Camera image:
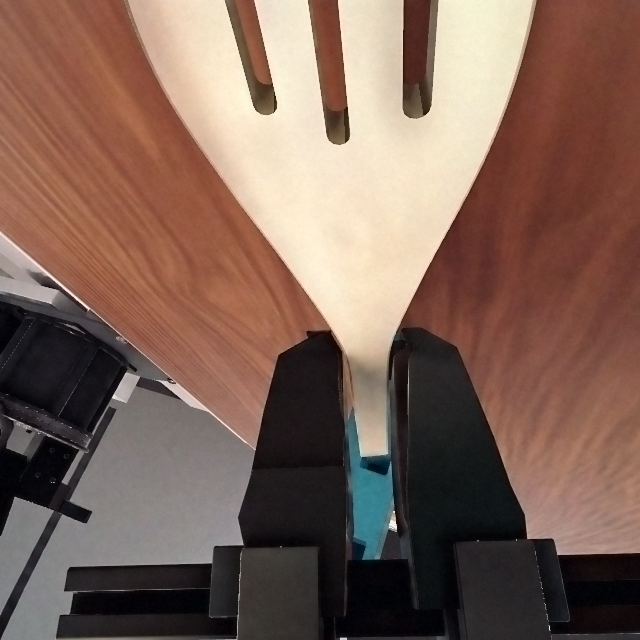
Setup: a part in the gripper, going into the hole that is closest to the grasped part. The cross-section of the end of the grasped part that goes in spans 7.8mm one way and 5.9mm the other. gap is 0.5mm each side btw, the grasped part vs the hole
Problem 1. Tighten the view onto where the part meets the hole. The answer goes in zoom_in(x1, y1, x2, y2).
zoom_in(330, 380, 430, 480)
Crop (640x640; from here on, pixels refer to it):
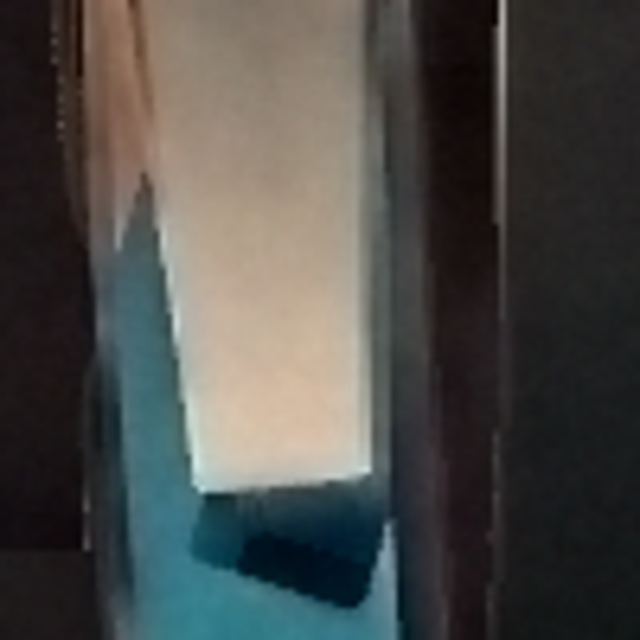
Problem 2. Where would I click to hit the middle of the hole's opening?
(293, 516)
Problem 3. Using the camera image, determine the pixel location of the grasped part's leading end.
(277, 427)
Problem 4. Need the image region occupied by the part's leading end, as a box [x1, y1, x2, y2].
[189, 361, 367, 495]
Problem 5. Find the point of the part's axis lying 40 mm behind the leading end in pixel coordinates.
(240, 95)
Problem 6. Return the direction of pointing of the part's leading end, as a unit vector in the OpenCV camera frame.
[0.12, 0.49, 0.87]
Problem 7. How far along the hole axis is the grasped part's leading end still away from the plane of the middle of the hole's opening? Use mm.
Hard to tell when looking along the axis: roughly 11 to 29 mm. A look from the side would settle it.
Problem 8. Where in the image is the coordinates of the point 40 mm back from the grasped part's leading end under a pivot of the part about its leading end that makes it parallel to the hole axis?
(232, 141)
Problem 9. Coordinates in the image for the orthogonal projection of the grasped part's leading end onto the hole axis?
(279, 428)
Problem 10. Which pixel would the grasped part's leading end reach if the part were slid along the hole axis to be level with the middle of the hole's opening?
(291, 516)
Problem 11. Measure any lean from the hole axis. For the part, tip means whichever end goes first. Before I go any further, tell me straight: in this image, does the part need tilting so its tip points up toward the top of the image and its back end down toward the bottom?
Yes
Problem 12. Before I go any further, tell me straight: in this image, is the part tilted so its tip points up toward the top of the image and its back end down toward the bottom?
No
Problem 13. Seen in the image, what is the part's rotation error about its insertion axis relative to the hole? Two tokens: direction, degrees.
anticlockwise 21
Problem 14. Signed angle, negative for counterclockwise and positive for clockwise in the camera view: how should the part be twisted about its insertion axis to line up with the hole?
21°
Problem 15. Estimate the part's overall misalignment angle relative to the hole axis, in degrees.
2°
